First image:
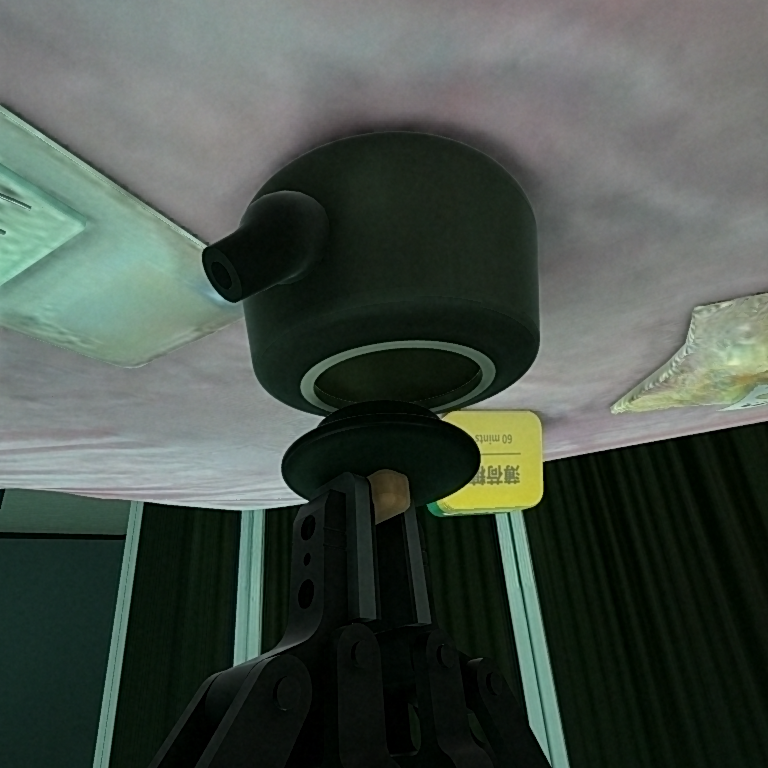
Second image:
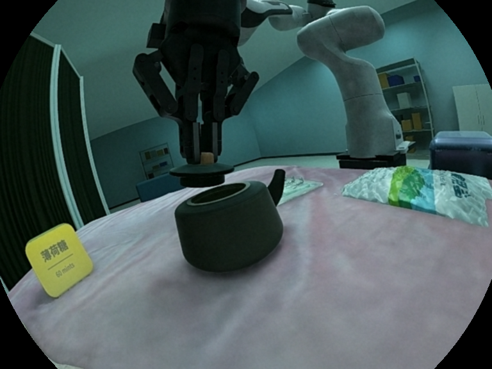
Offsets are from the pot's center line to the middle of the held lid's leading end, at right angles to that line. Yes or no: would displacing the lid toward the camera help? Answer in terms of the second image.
Yes

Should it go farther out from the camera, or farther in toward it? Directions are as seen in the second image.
Farther in toward the camera, 11 mm.

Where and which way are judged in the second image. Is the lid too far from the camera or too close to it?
Too far from the camera, by 11 mm.

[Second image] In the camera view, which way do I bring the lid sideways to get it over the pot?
To the right

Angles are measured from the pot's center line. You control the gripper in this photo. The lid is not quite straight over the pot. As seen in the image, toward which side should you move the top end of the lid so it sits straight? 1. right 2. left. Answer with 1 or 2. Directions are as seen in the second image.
2

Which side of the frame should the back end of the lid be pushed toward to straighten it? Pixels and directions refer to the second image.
Left

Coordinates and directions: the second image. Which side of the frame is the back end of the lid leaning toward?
Right

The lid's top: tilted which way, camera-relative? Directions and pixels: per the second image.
Toward the camera.

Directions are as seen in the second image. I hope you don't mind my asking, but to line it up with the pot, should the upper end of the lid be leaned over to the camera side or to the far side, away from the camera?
Far side
